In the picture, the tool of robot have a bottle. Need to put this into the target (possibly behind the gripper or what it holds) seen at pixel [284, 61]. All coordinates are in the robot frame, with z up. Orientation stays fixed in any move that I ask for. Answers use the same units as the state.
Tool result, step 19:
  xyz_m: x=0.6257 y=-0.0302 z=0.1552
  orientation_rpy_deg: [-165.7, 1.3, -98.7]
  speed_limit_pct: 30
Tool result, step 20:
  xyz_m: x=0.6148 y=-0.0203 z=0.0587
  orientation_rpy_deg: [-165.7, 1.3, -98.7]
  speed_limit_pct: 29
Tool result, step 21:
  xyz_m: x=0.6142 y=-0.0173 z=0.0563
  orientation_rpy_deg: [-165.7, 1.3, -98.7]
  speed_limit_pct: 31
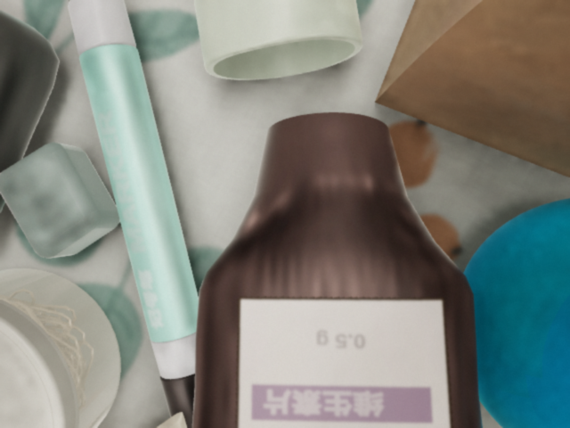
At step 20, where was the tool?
x=0.6148 y=-0.0203 z=0.0587
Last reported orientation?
[-165.7, 1.3, -98.7]
